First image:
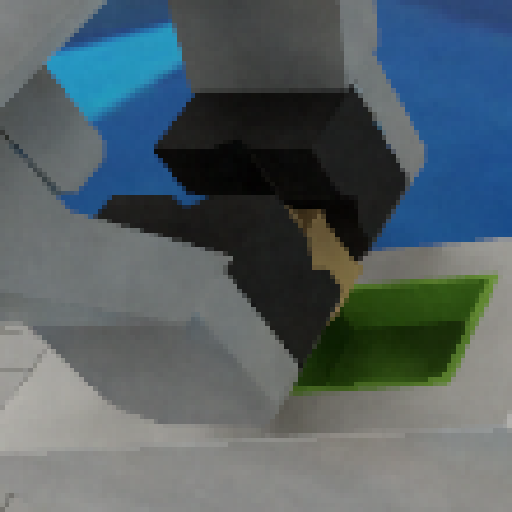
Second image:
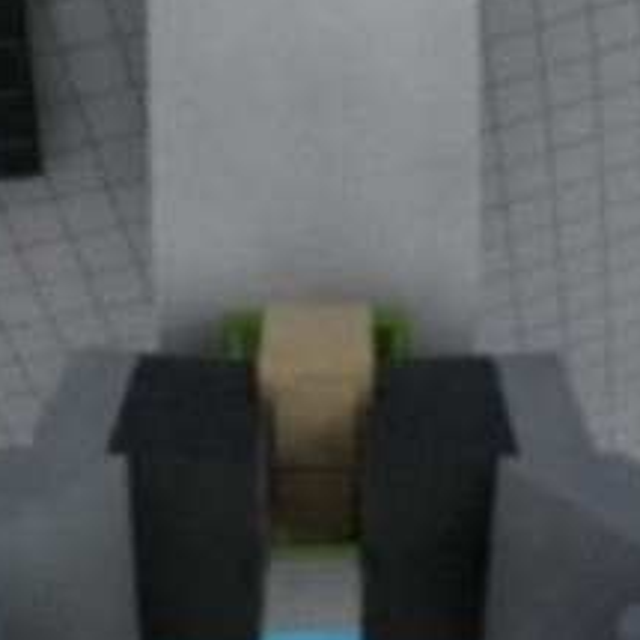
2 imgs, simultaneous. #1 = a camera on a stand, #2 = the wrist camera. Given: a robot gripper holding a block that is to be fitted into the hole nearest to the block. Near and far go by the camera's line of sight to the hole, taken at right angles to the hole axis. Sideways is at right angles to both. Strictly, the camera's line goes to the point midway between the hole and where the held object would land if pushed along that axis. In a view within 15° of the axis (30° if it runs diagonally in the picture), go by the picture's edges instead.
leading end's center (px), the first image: x=283, y=295
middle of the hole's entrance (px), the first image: x=379, y=333
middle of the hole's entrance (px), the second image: x=316, y=441
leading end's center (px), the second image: x=317, y=394
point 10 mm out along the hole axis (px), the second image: x=316, y=494
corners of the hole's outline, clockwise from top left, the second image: x=232, y=325, x=399, y=324, x=397, y=545, x=238, y=547
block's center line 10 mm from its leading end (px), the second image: x=314, y=458
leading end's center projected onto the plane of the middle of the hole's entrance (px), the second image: x=317, y=360
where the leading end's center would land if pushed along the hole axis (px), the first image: x=321, y=336
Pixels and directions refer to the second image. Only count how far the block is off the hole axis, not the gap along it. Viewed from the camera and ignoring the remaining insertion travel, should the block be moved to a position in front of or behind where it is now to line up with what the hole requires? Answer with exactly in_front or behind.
behind
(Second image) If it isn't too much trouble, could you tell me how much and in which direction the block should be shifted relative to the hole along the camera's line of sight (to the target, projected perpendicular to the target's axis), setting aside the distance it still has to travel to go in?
7.7 mm away from the camera
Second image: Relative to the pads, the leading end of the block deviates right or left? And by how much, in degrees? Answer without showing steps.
0 deg
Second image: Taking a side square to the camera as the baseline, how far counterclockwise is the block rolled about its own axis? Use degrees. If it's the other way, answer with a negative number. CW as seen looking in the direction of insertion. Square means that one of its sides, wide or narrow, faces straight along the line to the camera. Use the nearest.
1
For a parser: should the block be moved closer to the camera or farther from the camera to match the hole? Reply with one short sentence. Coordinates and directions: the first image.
It should be moved closer to the camera.
